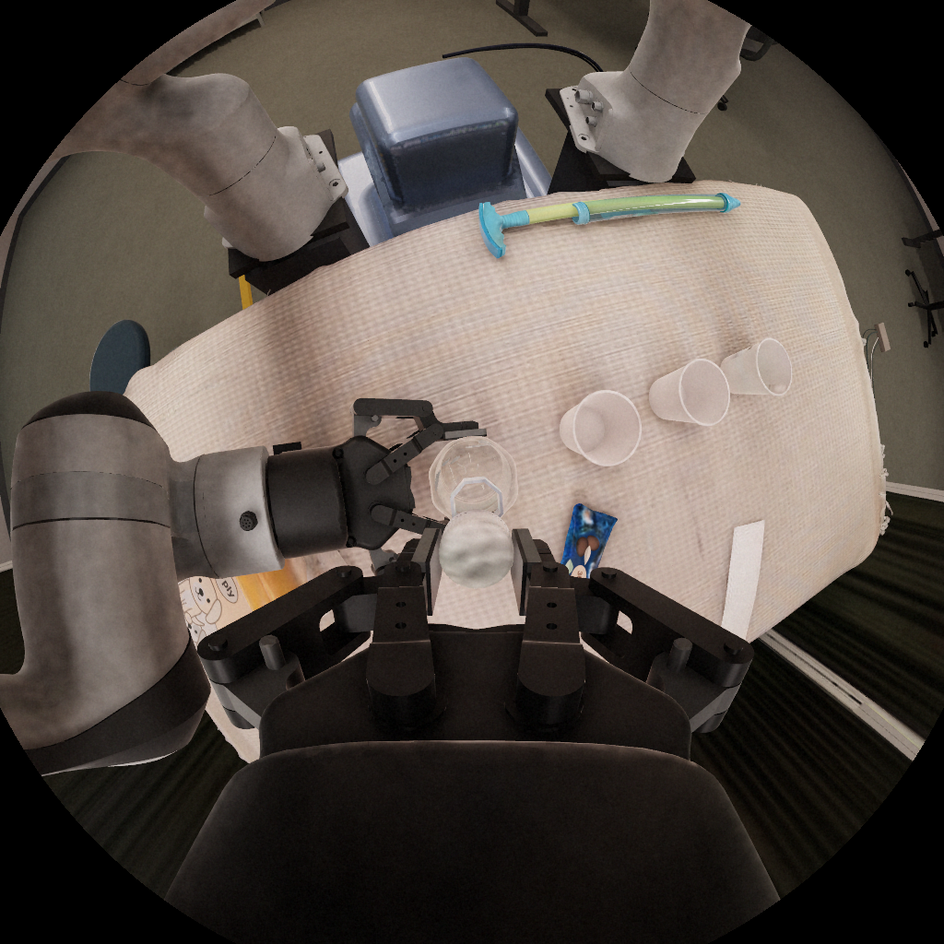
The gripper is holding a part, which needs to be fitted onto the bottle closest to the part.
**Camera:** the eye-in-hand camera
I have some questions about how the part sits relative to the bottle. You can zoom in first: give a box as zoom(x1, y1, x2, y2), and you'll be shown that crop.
zoom(380, 450, 550, 620)
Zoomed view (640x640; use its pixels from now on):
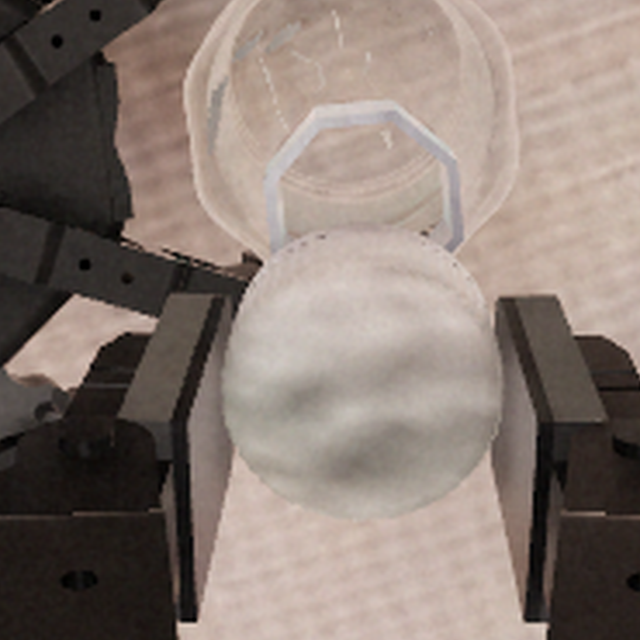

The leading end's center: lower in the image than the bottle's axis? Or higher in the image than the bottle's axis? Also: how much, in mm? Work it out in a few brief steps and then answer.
Leading end at (363, 345), bottle at (364, 210)
Gap along the axis ≈ 8.9 mm
Pushed straight on, it lands at (361, 326)
Its miss has a component of 116.1 px toward the bottom of the picture
Scale that way ≈ 7.7 px/mm
Offset = 116.1 / 7.7 = 15.1 mm
Answer: lower, 15.1 mm

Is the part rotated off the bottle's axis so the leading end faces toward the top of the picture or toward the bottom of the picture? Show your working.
Leading end at (363, 345)
10 mm back along its center line: (362, 377)
If it were straight, that would be at (364, 370)
The difference has a component of 7.4 px toward the bottom of the picture
At about 8.31 px/mm, that's 7.4 / 8.31 = 0.9 mm
Its back end leans asin(0.9 / 10) = 5° that way, so its leading end points toward the top of the picture
Answer: up
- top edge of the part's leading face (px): (363, 221)
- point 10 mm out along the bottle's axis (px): (365, 225)
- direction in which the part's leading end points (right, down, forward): [0.02, -0.18, 0.98]
